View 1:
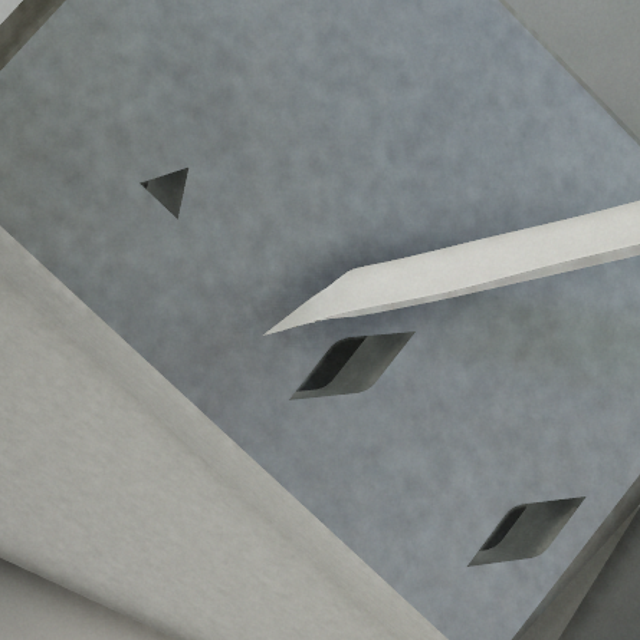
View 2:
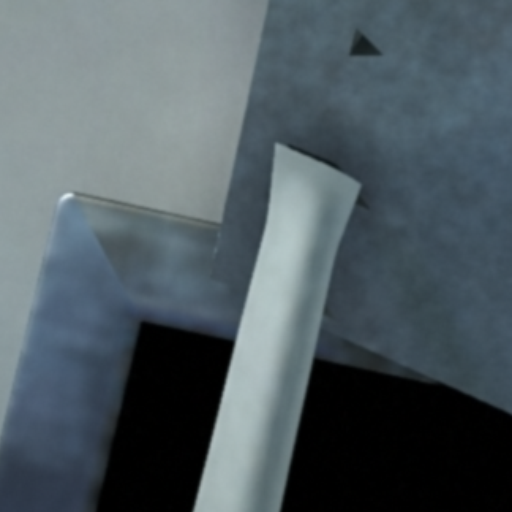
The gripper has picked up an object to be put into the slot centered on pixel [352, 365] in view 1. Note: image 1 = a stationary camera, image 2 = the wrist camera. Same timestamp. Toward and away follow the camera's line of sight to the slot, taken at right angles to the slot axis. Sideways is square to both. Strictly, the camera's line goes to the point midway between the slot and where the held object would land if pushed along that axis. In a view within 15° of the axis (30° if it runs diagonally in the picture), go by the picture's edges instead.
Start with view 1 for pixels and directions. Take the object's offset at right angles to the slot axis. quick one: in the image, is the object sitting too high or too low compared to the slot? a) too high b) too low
a

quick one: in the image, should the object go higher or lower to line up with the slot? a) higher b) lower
b
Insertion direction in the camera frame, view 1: [-0.51, 0.04, 0.86]
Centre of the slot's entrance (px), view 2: (328, 176)
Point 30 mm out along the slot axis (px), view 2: (236, 331)
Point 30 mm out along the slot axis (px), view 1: (481, 373)
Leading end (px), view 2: (319, 162)
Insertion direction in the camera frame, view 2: [0.35, -0.60, 0.72]

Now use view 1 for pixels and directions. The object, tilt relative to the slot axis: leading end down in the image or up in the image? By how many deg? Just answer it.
Down, 8°

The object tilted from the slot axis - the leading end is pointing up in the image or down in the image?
Down
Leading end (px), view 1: (310, 301)
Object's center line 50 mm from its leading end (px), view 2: (241, 497)
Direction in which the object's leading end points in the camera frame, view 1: [-0.66, 0.16, 0.73]
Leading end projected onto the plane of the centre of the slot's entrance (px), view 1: (283, 300)
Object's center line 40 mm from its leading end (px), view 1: (566, 241)
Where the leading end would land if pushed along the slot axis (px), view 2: (340, 128)

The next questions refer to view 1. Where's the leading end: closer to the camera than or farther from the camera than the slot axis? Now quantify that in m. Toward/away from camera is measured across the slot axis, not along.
Closer, 0.0076 m

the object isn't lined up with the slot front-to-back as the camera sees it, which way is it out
forward, toward the camera

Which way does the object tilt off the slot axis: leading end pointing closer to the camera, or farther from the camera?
Closer

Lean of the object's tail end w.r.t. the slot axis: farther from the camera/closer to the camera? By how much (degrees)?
Farther, 11°
